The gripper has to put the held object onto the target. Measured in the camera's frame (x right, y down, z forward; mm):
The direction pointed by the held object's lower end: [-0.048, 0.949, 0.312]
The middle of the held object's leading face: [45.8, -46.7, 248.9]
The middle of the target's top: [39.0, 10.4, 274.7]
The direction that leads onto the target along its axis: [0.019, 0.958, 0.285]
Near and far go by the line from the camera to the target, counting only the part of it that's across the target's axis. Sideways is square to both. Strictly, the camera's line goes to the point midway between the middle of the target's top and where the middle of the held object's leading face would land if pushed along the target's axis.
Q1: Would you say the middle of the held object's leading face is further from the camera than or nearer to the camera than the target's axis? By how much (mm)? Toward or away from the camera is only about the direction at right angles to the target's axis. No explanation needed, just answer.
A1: 7.0 mm nearer
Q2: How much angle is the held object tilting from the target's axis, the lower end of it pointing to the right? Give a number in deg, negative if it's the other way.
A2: -4
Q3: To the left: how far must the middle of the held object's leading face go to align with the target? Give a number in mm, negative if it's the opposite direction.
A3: 9.1
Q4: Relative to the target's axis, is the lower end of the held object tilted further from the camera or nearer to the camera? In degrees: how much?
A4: 1° further
